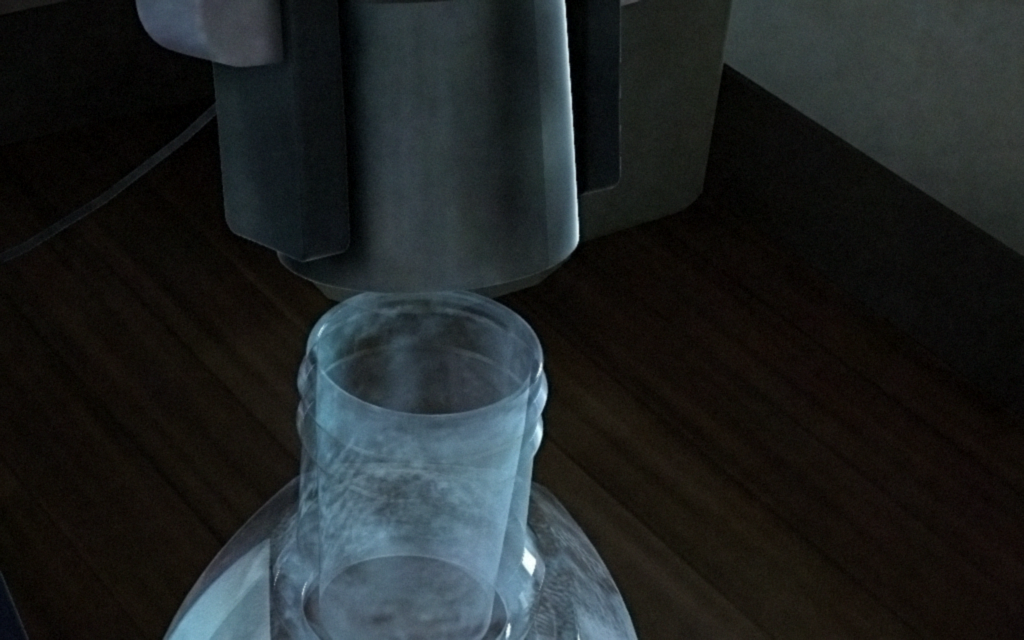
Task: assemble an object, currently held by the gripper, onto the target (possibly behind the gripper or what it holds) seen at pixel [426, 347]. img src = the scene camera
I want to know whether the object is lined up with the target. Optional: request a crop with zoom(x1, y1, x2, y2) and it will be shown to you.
zoom(120, 0, 750, 630)
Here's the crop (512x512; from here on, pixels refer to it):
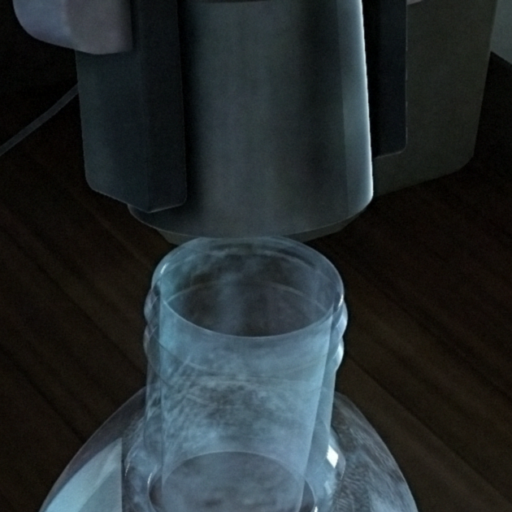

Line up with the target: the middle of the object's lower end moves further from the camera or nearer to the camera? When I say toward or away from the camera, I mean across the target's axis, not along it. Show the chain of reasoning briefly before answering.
Bottom at [250, 200], target at [248, 282]
Gap along the axis ≈ 15.5 mm
Pushed straight on, it lands at [245, 272]
Its miss has a component of 9.6 px further from the camera
Scale that way ≈ 3.2 px/mm
Offset = 9.6 / 3.2 = 3.0 mm
So: nearer

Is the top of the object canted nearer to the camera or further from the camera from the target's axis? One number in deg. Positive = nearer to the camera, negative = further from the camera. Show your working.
If it were straight, the object would be seen about 57° from end-on
It's seen about 72° from end-on
Its top leans 72 - 57 = 15° further from the camera, so its bottom points nearer to the camera
So: -15

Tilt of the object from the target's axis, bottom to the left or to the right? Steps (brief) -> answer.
Bottom at [250, 200]
30 mm back along its center line: [242, 32]
If it were straight, that would be at [263, 48]
The difference has a component of 22.4 px to the left
At about 5.98 px/mm, that's 22.4 / 5.98 = 3.7 mm
Its top leans asin(3.7 / 30) = 7° that way, so its bottom points to the right
So: right

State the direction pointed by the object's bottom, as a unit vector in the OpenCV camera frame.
[0.04, 0.94, 0.34]
